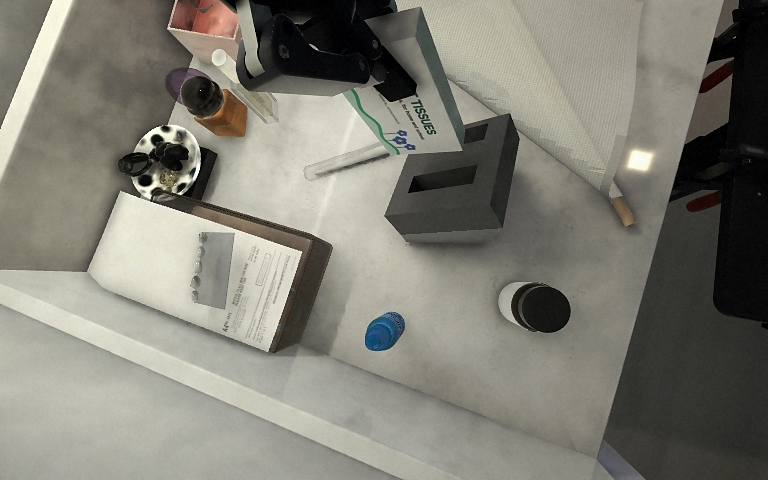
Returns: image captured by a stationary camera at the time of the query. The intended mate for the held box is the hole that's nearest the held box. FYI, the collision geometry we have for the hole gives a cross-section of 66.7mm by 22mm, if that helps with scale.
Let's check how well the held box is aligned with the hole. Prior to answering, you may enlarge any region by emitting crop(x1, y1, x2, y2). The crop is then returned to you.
crop(350, 60, 530, 240)
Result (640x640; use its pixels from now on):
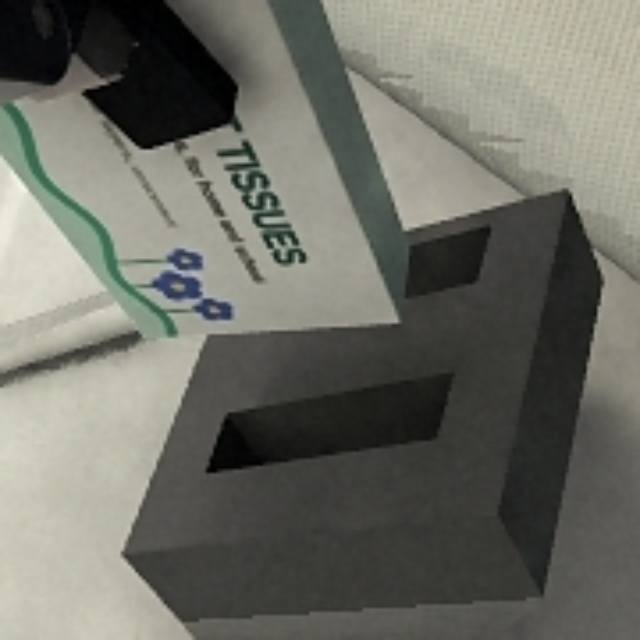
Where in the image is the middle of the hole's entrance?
[323, 425]
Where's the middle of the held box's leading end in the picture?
[272, 295]
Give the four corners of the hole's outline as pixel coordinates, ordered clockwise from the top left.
[226, 413], [454, 371], [437, 439], [204, 474]
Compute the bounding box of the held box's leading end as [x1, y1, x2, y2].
[143, 247, 411, 340]
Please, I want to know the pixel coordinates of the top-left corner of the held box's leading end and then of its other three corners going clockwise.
[156, 268], [411, 247], [401, 324], [143, 340]
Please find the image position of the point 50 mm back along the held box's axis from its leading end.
[201, 170]
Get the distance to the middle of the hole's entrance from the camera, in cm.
33.5 cm
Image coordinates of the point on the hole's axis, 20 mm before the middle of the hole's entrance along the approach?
[289, 371]
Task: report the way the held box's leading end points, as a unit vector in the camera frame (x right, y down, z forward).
[0.40, 0.28, 0.87]
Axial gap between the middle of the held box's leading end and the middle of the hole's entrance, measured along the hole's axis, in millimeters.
36.9 mm
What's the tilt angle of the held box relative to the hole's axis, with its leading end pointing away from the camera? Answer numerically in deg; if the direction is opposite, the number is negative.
+22.0
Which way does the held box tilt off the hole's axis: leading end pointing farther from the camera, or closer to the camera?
farther
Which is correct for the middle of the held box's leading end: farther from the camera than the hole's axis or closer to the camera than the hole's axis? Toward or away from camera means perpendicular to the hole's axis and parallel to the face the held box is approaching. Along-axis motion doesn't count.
farther
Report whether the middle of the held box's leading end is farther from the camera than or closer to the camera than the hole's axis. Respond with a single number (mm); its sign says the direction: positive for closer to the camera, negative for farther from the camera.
-6.3
